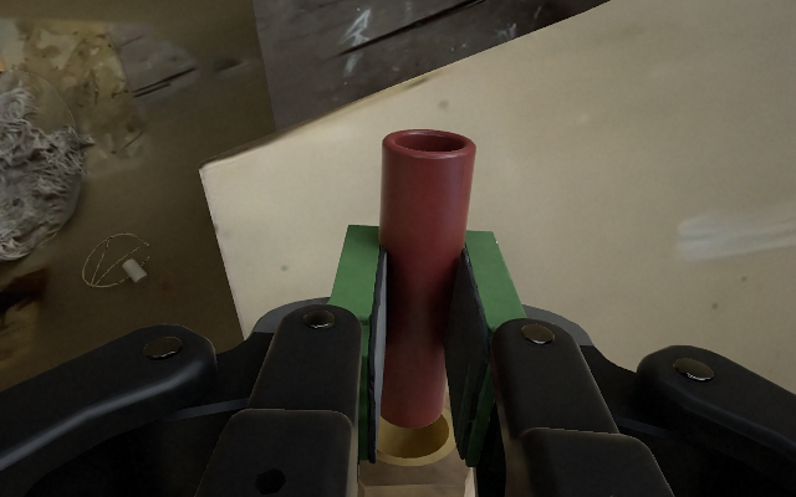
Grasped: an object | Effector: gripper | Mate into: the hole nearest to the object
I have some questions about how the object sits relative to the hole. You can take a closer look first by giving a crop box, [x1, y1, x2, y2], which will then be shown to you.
[210, 107, 600, 497]
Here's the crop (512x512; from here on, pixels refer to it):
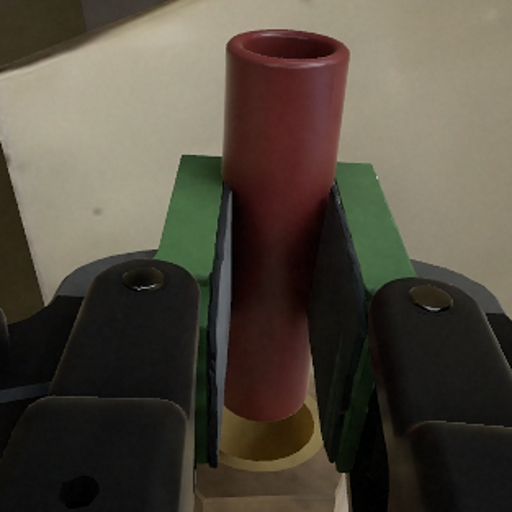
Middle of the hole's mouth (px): [256, 418]
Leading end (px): [261, 387]
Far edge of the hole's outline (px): [259, 383]
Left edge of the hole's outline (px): [199, 413]
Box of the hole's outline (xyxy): [199, 383, 314, 461]
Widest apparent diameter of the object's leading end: 94 px
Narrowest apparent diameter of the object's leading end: 69 px
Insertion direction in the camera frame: [-0.06, 0.94, 0.34]
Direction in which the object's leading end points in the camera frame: [-0.05, 0.88, 0.47]
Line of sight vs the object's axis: 45°
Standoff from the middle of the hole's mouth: 5.7 mm
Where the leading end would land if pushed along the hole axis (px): [259, 412]
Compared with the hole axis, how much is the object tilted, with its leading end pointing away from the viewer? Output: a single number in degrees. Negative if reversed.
8
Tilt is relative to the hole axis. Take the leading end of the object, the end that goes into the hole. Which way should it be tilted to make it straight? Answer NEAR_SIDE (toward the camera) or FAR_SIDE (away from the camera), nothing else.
NEAR_SIDE
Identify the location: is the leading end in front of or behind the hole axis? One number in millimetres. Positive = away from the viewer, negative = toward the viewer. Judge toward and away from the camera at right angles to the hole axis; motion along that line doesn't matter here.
1.8
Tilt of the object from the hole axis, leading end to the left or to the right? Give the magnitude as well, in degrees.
0°
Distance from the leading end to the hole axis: 1.9 mm
